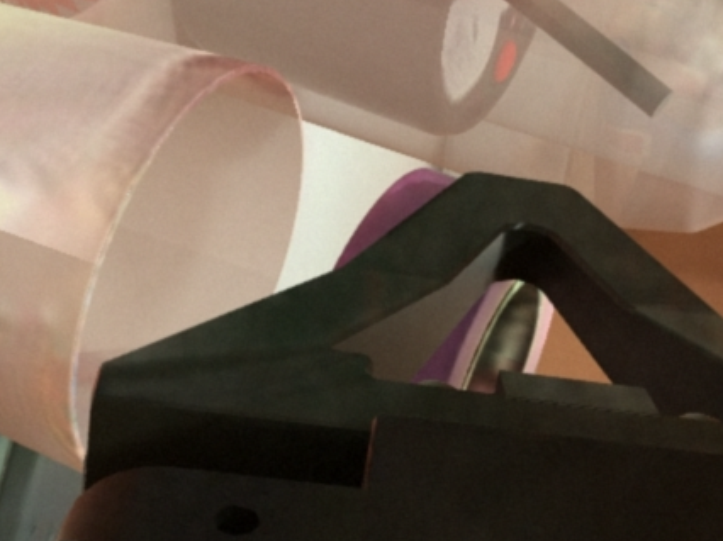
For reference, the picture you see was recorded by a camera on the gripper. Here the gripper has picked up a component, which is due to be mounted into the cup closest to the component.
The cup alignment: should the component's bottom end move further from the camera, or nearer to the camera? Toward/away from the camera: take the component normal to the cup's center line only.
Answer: Further

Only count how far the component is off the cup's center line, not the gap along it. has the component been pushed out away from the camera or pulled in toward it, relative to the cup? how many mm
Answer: pulled in toward the camera, 2.3 mm

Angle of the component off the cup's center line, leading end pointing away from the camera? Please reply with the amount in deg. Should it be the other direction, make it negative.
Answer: 1

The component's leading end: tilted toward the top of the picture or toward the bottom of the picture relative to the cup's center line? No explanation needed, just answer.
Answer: Up

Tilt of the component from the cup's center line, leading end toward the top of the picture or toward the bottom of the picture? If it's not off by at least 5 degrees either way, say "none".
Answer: none
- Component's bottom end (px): [367, 331]
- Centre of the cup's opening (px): [200, 273]
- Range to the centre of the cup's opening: 20.6 cm
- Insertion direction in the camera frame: [-0.94, -0.29, 0.19]
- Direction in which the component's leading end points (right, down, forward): [-0.93, -0.31, 0.21]
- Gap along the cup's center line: 24.0 mm
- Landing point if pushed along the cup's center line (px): [193, 271]
